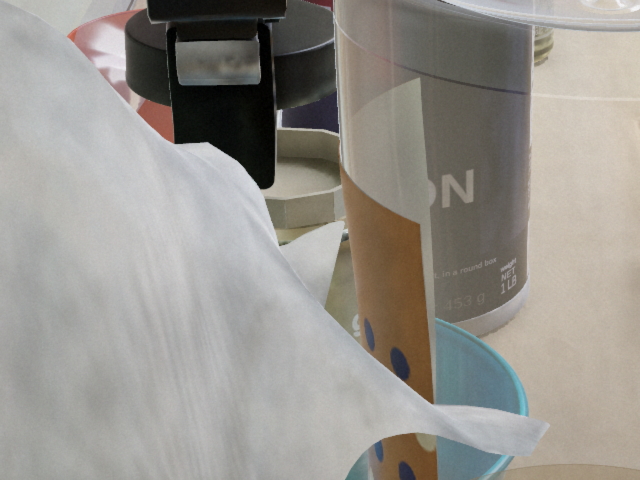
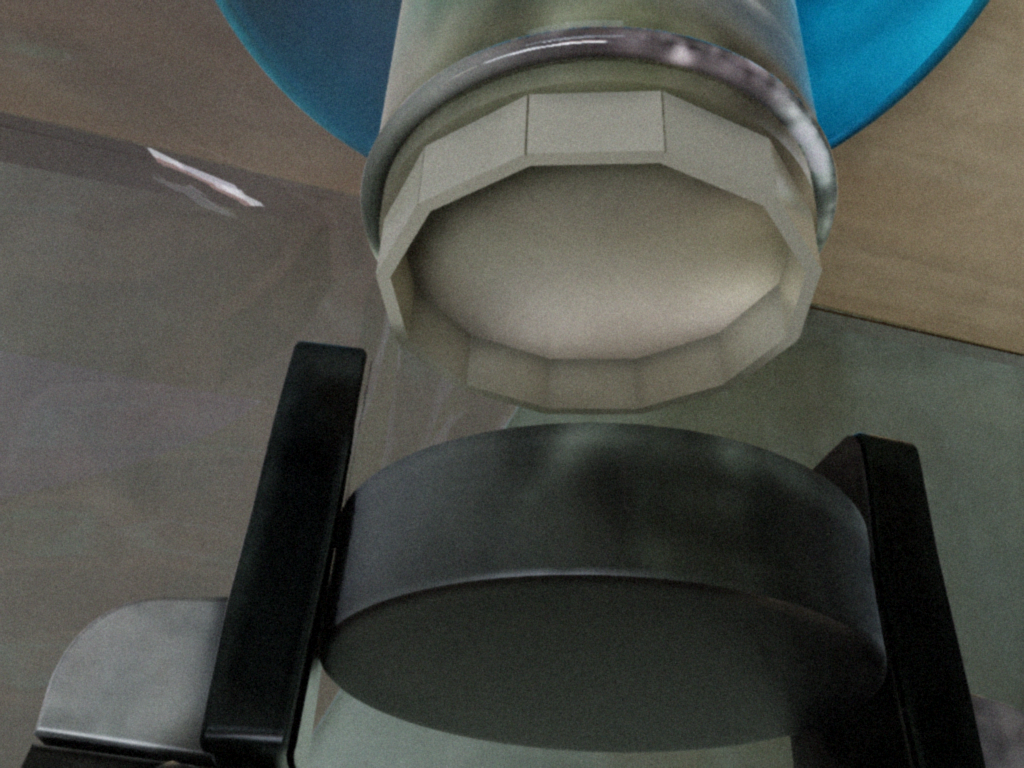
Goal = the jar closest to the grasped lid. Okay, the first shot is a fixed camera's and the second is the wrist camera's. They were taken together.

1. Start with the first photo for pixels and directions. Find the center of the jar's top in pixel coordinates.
(281, 161)

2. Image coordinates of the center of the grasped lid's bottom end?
(235, 76)

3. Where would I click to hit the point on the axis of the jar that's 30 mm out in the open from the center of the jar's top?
(275, 40)

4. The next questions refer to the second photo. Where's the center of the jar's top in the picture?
(593, 308)

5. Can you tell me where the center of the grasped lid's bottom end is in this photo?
(595, 558)

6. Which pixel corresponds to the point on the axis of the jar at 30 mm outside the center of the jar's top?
(595, 595)

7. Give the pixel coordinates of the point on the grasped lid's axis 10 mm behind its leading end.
(595, 660)

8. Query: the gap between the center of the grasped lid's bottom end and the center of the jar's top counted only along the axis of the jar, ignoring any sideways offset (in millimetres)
22.8 mm

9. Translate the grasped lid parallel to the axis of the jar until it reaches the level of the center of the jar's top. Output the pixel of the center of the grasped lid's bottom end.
(594, 362)

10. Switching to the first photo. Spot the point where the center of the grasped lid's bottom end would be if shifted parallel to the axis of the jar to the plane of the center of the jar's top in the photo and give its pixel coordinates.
(241, 168)

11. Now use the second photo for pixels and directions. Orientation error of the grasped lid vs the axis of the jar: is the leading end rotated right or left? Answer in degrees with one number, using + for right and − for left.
0

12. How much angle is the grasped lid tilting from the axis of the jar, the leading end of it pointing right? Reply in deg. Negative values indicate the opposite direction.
0

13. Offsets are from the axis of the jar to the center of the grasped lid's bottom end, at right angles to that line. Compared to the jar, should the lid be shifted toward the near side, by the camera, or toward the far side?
Toward the near side, 10.0 mm.

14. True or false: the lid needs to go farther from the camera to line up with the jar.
False

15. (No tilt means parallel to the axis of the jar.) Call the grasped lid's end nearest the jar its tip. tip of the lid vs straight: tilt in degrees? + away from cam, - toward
+3°

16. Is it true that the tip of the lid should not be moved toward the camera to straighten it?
No

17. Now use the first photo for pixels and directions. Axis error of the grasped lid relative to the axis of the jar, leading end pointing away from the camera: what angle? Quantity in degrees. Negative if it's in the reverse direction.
-1
